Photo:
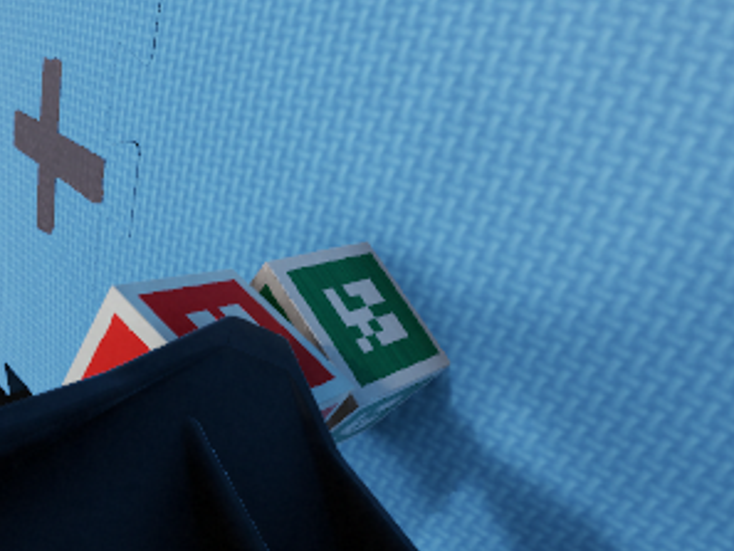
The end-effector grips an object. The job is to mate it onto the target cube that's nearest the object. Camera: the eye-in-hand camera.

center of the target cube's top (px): x=268, y=375
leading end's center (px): x=247, y=387
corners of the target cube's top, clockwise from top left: x=265, y=260, x=360, y=406, x=271, y=478, x=195, y=351
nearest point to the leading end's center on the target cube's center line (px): x=246, y=384
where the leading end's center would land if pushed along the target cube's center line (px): x=270, y=378

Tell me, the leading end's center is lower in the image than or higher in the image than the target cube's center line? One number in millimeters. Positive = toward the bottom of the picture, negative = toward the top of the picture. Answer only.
0.6

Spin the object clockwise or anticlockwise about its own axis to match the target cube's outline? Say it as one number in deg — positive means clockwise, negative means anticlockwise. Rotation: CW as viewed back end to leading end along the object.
11

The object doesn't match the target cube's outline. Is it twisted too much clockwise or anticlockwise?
anticlockwise

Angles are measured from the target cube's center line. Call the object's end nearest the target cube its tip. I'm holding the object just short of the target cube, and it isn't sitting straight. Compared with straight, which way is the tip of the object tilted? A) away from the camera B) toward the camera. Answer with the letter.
A

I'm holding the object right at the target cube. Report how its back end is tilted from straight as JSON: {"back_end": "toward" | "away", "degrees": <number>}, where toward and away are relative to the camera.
{"back_end": "toward", "degrees": 15}
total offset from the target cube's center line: 0.7 mm
